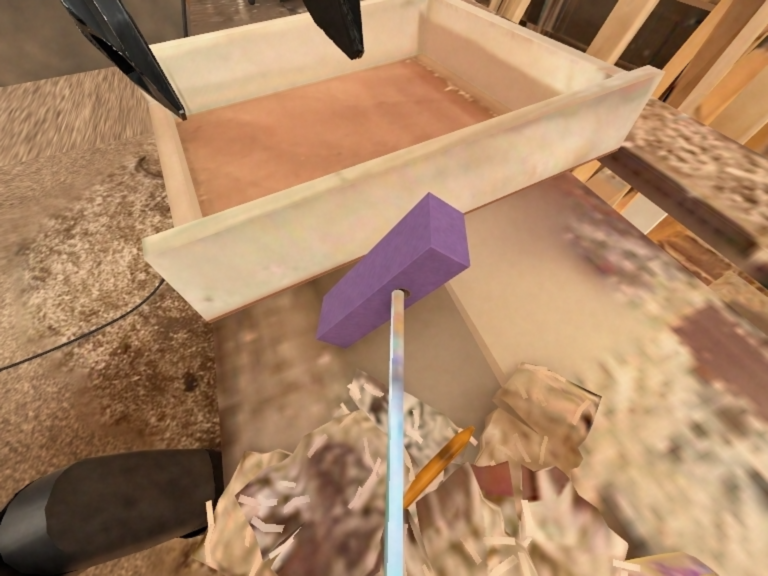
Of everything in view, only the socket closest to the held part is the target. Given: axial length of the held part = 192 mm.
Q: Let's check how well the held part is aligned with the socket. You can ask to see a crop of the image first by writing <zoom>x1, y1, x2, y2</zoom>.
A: <zoom>340, 260, 440, 360</zoom>
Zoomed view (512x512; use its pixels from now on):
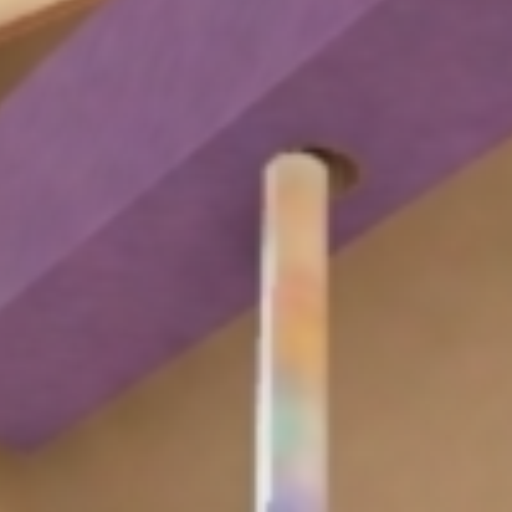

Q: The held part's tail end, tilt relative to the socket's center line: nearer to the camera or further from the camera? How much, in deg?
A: nearer, 8°

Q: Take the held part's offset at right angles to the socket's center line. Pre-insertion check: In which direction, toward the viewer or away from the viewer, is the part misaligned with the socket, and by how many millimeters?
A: Toward the viewer, 2.8 mm
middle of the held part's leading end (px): [296, 162]
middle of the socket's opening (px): [314, 173]
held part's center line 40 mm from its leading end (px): [290, 508]
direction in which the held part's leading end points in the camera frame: [0.04, -0.74, 0.67]

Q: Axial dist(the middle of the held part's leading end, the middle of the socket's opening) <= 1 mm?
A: yes
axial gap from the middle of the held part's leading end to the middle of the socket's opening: 0.0006 m
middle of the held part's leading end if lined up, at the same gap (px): [314, 177]
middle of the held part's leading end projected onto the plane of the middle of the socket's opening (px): [296, 157]
